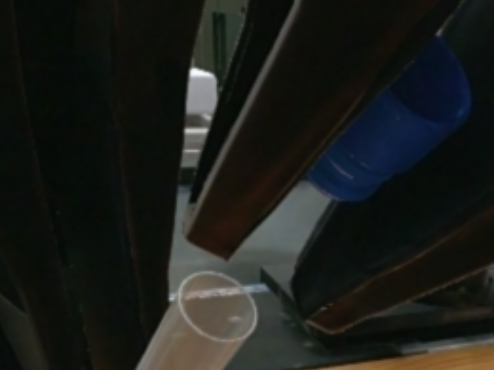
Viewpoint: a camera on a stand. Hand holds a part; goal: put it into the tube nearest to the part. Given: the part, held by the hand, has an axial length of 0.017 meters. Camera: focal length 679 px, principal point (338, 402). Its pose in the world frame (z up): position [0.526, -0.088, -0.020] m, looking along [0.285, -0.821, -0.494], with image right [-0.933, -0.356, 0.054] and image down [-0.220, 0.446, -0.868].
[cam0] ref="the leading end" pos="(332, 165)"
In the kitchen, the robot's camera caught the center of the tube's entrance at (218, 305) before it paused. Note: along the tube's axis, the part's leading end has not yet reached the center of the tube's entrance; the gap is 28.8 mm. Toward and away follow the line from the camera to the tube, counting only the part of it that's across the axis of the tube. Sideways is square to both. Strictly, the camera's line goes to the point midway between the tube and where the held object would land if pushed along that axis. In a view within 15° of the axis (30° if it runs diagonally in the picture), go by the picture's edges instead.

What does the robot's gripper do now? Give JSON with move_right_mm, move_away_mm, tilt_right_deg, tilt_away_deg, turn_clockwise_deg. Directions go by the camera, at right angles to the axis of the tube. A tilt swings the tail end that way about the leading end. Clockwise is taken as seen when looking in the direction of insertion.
{"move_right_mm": -2.1, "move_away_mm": -3.0, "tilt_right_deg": -7, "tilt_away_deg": 9, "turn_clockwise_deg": 0}
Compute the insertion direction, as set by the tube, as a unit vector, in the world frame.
[0.57, -0.25, -0.78]
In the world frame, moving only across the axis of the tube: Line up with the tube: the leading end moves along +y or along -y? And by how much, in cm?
0.3 cm +y
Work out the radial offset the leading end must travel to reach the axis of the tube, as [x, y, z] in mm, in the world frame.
[1.6, 3.3, 0.1]
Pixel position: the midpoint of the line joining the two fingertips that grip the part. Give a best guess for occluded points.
(269, 295)
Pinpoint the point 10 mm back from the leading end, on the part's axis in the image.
(381, 113)
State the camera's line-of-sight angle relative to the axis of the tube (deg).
41
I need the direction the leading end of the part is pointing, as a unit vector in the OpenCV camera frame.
[-0.53, 0.26, 0.81]
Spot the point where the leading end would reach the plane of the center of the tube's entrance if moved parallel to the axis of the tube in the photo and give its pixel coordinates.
(239, 301)
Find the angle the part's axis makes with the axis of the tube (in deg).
11
